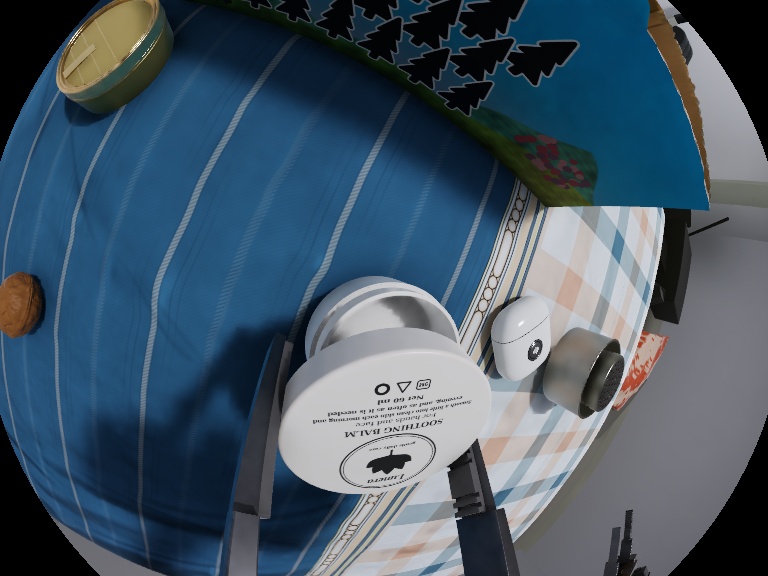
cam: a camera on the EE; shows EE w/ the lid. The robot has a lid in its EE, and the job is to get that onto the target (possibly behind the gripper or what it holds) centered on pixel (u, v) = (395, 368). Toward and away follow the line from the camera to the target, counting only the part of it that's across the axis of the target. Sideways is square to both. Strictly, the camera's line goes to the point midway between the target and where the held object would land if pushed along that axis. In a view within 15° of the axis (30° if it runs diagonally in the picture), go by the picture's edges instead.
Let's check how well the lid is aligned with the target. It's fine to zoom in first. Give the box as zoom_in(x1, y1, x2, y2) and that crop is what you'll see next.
zoom_in(130, 190, 510, 570)
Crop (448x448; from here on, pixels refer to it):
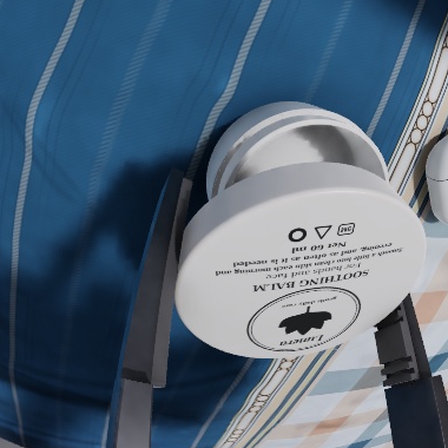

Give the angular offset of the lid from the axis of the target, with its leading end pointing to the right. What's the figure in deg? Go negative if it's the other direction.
10

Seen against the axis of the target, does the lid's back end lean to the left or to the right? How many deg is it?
10° left
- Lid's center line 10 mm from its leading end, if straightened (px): [311, 286]
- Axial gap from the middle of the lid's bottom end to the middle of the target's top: 22 mm
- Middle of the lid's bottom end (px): [299, 266]
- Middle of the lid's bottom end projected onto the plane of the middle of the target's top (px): [277, 230]
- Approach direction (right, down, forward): [-0.34, -0.16, 0.93]

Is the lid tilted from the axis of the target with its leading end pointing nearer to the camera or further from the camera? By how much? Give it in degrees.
7° nearer

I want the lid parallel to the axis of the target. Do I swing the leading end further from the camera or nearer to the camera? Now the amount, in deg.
7° further
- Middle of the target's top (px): [313, 210]
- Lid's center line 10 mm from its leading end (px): [308, 292]
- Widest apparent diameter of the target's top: 181 px
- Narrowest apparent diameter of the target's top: 151 px

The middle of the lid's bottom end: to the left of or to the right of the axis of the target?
Left
